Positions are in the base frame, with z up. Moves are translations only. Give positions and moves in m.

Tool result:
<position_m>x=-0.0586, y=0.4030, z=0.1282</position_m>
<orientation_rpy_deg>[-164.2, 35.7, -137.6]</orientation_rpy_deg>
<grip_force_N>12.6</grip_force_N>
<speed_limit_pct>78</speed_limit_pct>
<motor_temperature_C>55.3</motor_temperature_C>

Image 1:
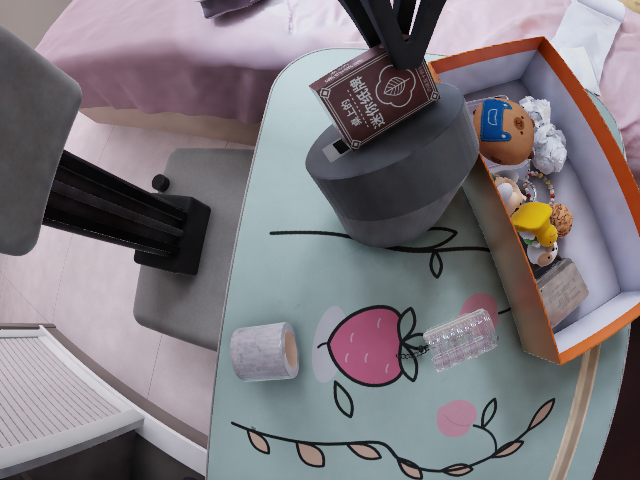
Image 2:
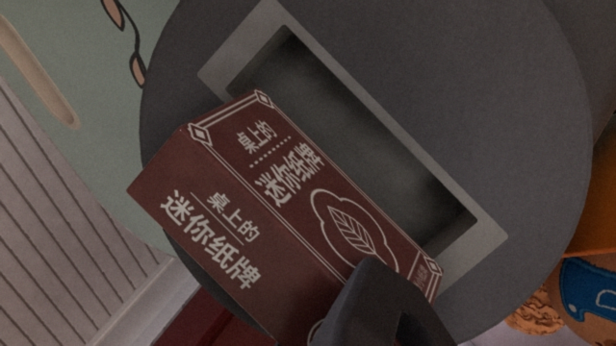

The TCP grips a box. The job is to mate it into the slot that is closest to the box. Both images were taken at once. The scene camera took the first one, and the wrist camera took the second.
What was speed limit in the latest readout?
78%
